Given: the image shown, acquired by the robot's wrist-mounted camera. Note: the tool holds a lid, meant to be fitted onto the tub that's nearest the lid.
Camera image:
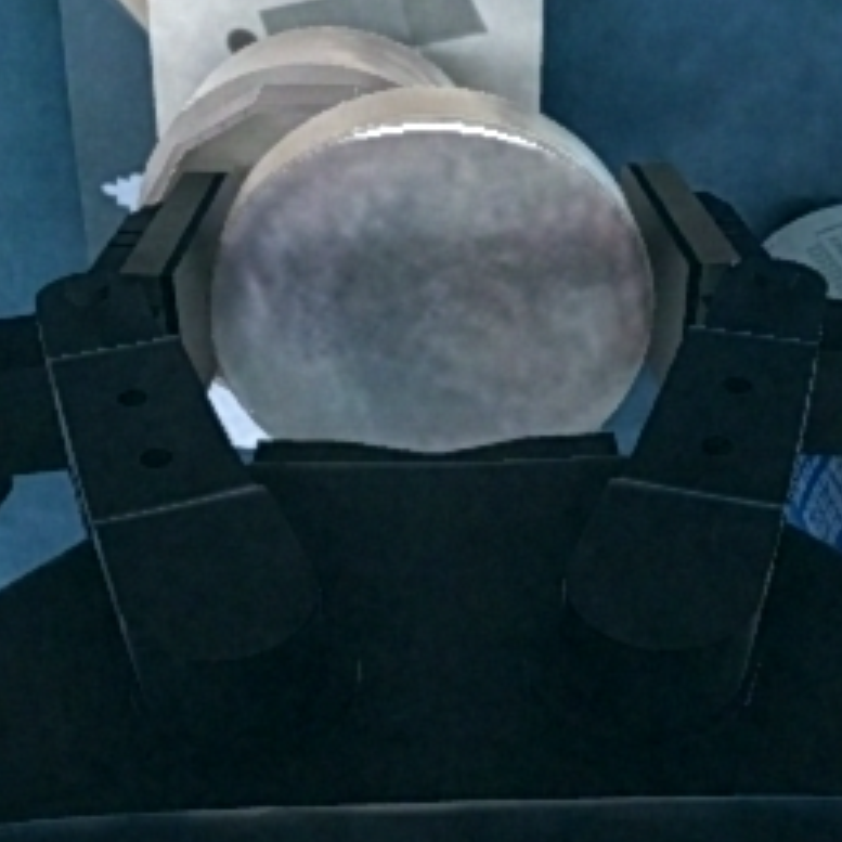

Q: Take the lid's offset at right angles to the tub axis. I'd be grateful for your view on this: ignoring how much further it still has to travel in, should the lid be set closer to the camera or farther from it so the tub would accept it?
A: farther

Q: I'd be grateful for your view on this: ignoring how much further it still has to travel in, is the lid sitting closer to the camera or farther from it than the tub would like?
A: closer

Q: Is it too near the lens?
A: Yes

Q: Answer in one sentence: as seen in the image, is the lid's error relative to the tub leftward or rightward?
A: Its error is rightward.

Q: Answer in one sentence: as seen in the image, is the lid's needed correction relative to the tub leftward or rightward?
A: Its needed correction is leftward.

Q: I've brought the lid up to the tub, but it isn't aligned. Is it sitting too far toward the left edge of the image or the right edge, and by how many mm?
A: The right edge, 17.2 mm

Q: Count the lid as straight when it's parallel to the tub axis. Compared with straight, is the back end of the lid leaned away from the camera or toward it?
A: Away from the camera

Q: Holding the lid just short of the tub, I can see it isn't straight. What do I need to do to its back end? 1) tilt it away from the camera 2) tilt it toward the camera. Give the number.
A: 2
